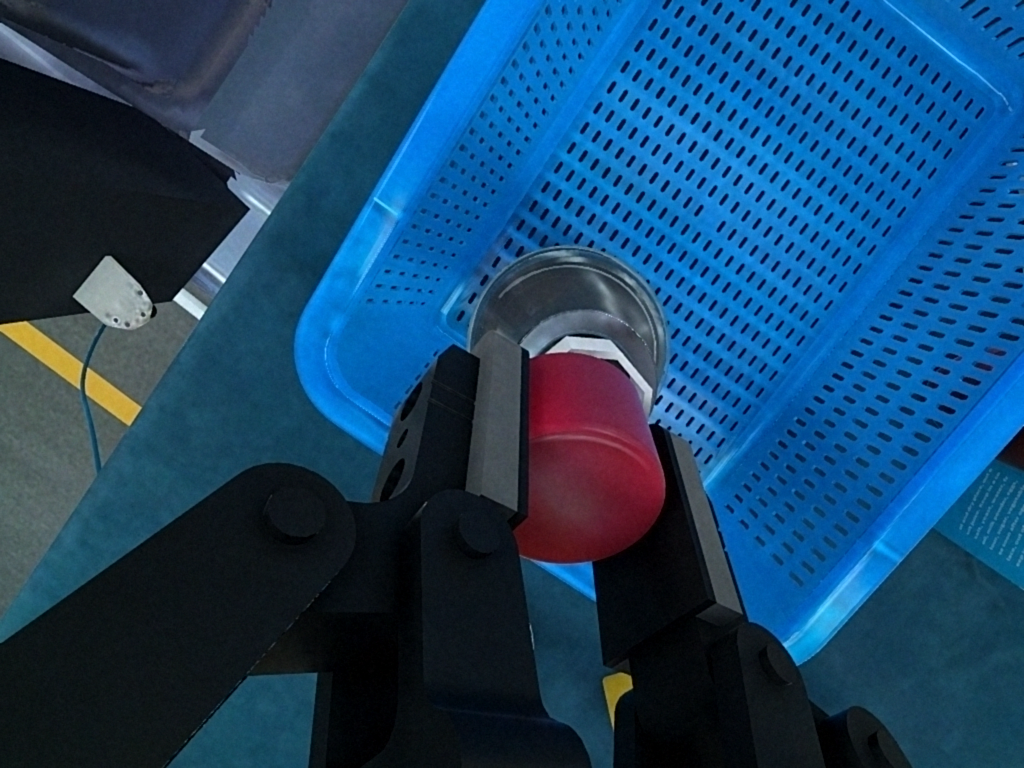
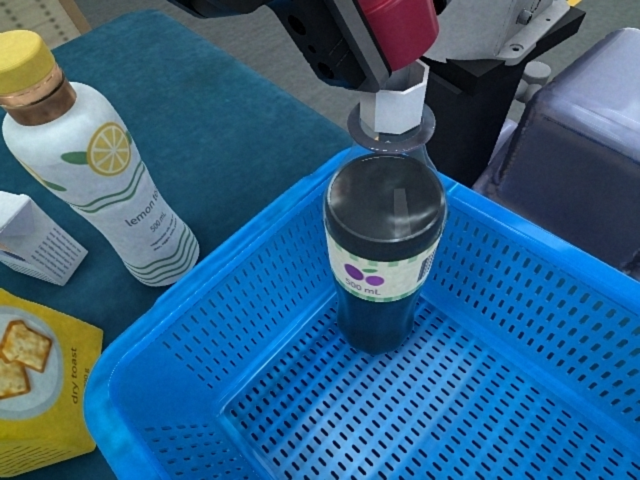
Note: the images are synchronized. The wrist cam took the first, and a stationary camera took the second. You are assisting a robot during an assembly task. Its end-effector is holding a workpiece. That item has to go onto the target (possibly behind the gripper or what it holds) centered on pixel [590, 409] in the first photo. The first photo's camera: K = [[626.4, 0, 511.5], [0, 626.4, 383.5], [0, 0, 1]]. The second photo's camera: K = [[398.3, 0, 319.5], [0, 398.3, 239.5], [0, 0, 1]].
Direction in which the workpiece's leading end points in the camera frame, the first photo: [-0.01, -0.56, 0.83]
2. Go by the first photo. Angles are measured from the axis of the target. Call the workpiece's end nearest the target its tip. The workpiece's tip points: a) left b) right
a
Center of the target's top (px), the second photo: (394, 72)
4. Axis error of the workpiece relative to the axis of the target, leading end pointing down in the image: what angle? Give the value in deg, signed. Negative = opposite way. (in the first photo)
-22.4
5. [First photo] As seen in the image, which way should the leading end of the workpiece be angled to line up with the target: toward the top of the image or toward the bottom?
bottom
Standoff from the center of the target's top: 7 mm
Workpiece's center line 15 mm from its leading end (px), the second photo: (380, 2)
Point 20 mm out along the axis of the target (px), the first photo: (601, 439)
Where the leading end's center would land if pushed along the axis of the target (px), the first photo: (558, 412)
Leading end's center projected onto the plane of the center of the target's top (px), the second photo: (393, 62)
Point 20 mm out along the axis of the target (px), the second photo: (399, 14)
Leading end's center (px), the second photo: (395, 43)
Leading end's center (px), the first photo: (560, 422)
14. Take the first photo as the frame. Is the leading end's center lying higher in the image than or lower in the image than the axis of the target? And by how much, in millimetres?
Lower, 1 mm
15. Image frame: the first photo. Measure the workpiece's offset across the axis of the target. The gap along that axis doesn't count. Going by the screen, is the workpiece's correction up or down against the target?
The correction is up on the screen.
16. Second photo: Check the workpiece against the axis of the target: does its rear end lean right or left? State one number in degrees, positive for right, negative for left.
-22.4
